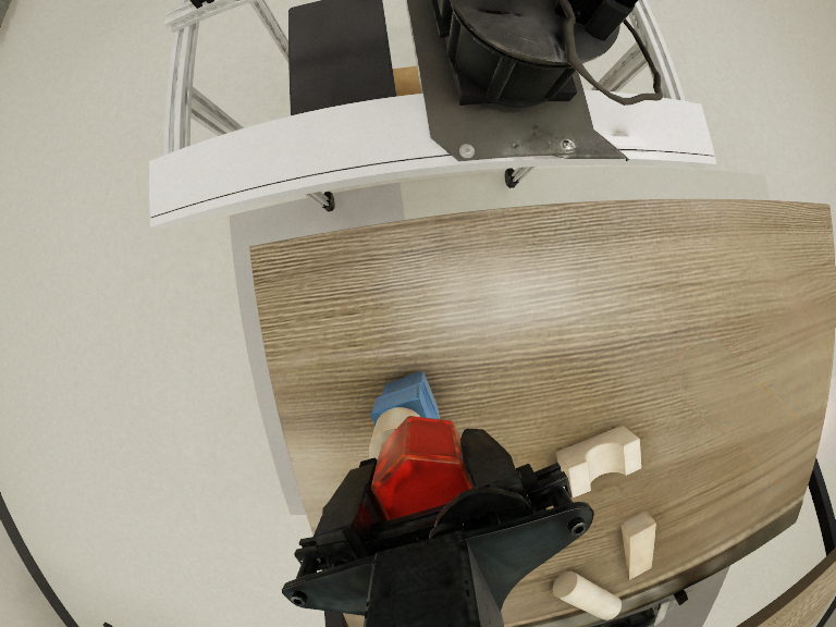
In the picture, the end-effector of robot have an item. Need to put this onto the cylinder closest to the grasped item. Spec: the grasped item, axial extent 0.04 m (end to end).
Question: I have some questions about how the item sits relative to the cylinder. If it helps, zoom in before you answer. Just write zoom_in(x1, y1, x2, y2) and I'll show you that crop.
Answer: zoom_in(300, 350, 500, 550)
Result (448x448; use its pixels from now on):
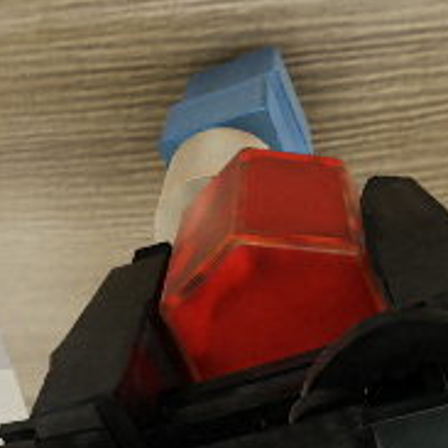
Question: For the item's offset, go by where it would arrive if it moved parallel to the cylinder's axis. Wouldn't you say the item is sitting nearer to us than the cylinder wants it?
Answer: Yes
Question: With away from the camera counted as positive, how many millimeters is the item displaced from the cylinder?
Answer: -3.4 mm
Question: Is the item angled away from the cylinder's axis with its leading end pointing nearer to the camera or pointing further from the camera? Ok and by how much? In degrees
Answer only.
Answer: 0 deg
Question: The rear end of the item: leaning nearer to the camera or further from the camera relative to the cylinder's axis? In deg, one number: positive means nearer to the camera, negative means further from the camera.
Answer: 0
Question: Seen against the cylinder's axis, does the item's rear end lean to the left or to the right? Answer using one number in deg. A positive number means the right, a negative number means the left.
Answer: 0
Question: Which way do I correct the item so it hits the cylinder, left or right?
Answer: left
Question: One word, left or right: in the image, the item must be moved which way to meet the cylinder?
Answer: left
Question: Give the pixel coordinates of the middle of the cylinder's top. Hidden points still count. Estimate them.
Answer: (218, 234)
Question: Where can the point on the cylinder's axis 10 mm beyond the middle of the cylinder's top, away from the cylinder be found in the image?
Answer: (215, 256)
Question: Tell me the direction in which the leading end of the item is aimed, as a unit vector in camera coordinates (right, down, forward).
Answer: [0.01, -0.11, 0.99]
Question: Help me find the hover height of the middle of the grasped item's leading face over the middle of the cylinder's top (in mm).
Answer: 0.7
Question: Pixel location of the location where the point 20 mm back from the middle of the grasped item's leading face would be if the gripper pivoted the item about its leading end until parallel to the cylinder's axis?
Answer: (277, 270)
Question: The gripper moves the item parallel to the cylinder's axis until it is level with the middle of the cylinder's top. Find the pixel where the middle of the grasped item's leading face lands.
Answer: (276, 223)
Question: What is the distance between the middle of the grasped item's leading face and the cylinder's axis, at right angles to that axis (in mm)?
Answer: 12.9
